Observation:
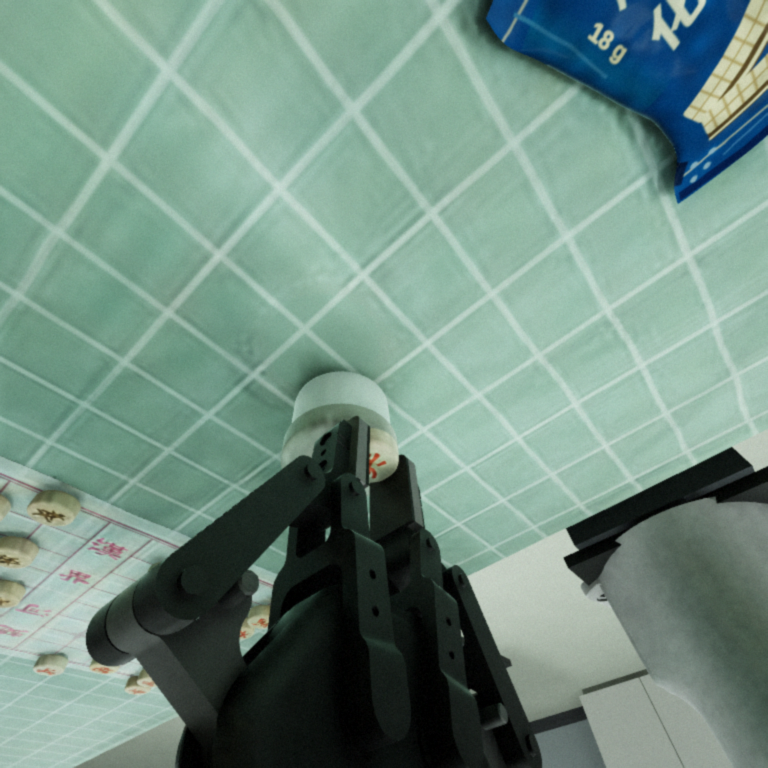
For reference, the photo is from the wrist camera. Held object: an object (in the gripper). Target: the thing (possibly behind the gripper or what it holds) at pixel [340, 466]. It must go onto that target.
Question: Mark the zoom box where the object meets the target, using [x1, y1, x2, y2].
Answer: [200, 310, 510, 620]
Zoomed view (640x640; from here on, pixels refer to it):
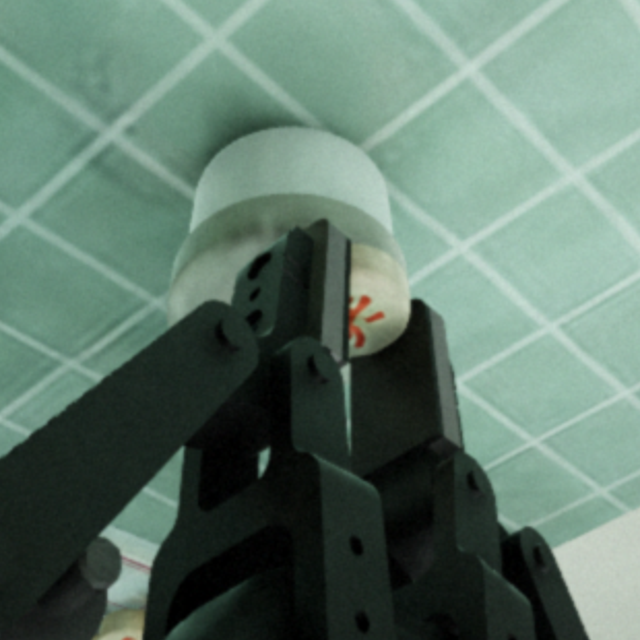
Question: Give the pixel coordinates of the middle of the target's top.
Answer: (290, 322)
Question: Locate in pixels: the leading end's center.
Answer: (351, 284)
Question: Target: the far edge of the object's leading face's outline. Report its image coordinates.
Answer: (350, 326)
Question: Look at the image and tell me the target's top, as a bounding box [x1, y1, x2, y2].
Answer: [168, 232, 409, 397]
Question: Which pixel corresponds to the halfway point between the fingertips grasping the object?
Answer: (350, 310)
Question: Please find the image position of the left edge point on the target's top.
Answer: (168, 326)
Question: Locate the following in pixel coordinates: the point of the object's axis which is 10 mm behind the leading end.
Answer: (350, 317)
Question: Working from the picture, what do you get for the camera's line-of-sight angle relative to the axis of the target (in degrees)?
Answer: 47.9°
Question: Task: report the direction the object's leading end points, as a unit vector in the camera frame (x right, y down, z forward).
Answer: [-0.01, -0.54, 0.84]
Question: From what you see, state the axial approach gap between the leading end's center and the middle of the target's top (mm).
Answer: 1.7 mm
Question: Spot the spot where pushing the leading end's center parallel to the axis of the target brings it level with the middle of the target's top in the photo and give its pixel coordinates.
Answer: (350, 279)
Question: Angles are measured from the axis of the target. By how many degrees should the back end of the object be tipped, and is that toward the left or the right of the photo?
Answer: 3.6°, toward the right.
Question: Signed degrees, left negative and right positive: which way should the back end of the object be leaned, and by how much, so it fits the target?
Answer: +3.6°
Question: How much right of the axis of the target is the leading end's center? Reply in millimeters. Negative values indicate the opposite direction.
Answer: 13.7
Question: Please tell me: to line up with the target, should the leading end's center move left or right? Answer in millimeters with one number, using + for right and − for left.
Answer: -13.7
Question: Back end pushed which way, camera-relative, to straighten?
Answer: Away from the camera.
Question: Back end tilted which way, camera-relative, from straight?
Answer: Toward the camera.
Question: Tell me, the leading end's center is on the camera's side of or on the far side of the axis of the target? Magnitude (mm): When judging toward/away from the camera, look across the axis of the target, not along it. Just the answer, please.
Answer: camera's side, 13.2 mm
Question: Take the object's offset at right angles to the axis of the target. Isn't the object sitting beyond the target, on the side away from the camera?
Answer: No
